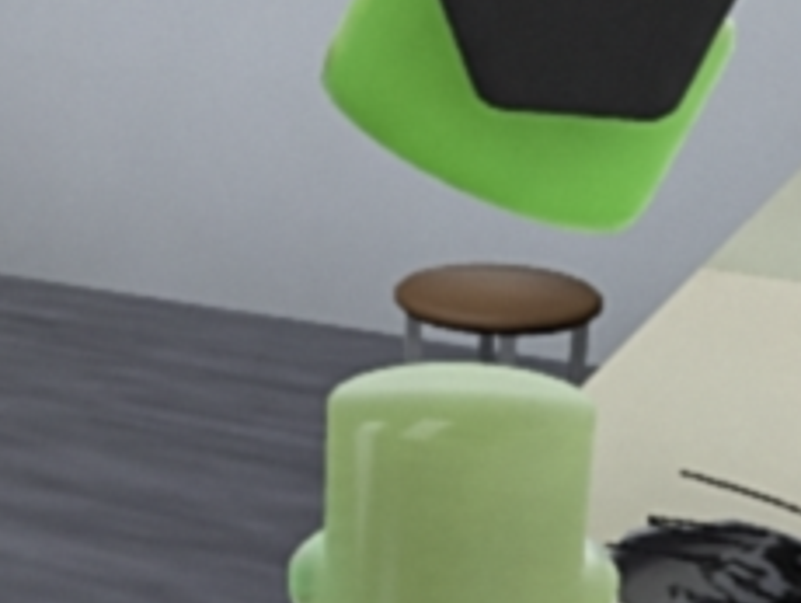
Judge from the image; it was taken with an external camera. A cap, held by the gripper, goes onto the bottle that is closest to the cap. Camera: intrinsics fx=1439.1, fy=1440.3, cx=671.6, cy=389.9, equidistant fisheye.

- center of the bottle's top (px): [462, 402]
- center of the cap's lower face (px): [480, 140]
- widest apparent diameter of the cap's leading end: 352 px
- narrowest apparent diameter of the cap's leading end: 99 px
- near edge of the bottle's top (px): [460, 452]
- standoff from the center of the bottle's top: 24 mm
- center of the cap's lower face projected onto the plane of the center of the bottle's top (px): [467, 403]

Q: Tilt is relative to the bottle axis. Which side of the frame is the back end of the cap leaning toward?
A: Right

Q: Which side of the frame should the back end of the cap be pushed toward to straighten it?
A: Left

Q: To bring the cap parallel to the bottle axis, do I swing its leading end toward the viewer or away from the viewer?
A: toward

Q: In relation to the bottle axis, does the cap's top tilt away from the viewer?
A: no
